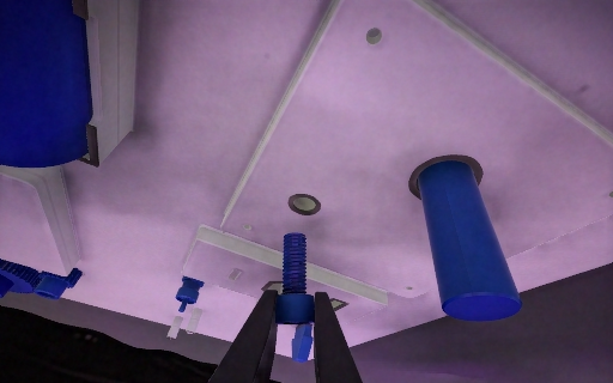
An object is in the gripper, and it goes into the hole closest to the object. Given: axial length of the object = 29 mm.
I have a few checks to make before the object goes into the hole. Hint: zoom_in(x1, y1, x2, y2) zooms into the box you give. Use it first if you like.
zoom_in(240, 170, 400, 330)
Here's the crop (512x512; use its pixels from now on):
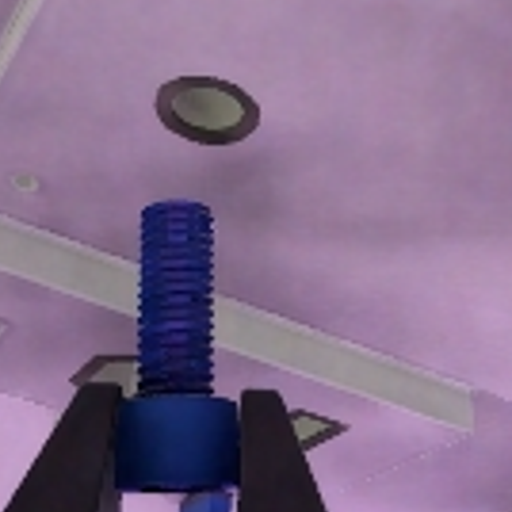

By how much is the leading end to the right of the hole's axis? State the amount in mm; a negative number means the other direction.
-1.5

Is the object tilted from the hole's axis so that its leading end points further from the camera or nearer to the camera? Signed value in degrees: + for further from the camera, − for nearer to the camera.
-14

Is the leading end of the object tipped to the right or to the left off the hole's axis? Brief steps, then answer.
Leading end at (177, 212)
20 mm back along its center line: (179, 399)
If it were straight, that would be at (146, 383)
The difference has a component of 35.0 px to the right
At about 9.96 px/mm, that's 35.0 / 9.96 = 3.5 mm
Its back end leans asin(3.5 / 20) = 10° that way, so its leading end points to the left
Answer: left

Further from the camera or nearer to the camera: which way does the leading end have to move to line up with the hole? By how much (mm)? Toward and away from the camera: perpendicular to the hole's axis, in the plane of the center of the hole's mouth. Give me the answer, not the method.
nearer, 2.6 mm
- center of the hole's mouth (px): (207, 111)
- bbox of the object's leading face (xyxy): [140, 200, 213, 223]
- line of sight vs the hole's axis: 51 degrees
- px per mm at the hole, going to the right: 8.3
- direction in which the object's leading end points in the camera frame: [-0.03, -0.89, 0.46]
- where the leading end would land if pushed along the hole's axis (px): (192, 123)
